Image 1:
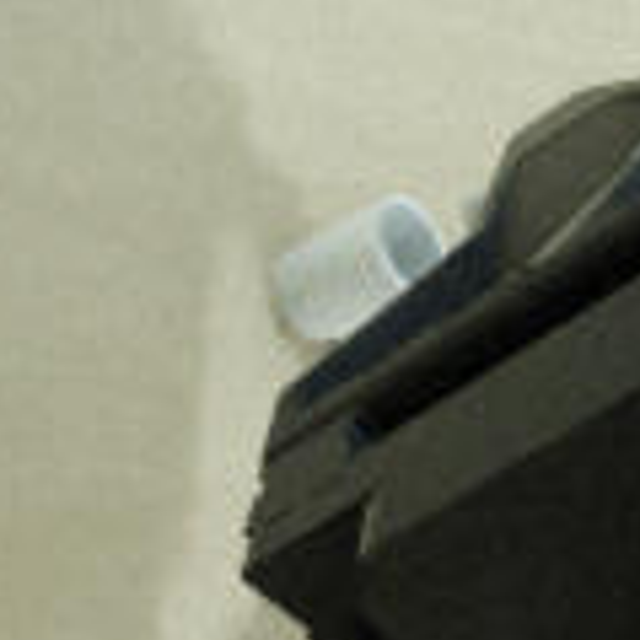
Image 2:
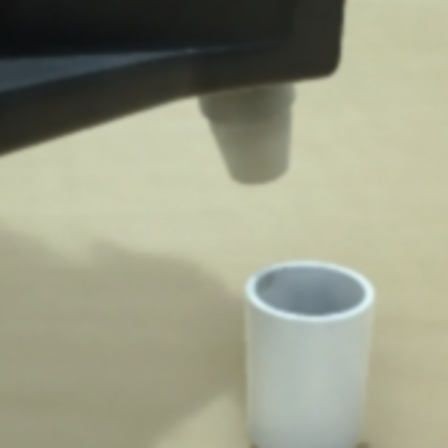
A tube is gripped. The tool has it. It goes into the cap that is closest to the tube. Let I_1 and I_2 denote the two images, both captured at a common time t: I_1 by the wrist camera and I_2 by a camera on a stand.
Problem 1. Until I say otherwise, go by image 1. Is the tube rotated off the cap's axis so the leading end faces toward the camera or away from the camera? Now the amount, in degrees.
12.8° away
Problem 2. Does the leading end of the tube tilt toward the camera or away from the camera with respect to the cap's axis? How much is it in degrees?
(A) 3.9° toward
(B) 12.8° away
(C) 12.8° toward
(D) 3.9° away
B
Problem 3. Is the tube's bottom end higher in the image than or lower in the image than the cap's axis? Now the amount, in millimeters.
0.1 mm lower
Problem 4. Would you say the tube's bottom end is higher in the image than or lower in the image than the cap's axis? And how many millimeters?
0.1 mm lower
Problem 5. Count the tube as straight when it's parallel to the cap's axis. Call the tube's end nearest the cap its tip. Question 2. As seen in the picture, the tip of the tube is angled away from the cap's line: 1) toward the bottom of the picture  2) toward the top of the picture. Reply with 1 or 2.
2
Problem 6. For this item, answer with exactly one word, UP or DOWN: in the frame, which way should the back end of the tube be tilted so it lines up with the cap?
UP
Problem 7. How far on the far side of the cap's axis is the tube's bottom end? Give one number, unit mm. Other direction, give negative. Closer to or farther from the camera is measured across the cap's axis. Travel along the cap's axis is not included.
-6.9
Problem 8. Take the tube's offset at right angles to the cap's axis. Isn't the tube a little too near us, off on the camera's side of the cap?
Yes
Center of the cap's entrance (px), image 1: [412, 247]
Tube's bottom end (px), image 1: [479, 217]
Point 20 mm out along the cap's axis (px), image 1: [531, 193]
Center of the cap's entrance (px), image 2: [310, 289]
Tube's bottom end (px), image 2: [259, 171]
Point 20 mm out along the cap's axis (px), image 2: [318, 127]
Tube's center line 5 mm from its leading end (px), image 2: [253, 133]
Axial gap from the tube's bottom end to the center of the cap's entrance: 15.5 mm
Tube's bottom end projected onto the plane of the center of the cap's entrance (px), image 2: [254, 298]
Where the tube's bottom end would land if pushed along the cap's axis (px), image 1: [386, 259]
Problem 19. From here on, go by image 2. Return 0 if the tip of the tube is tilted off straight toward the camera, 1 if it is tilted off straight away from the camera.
1
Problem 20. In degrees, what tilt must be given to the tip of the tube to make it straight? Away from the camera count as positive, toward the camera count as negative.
-11.0°
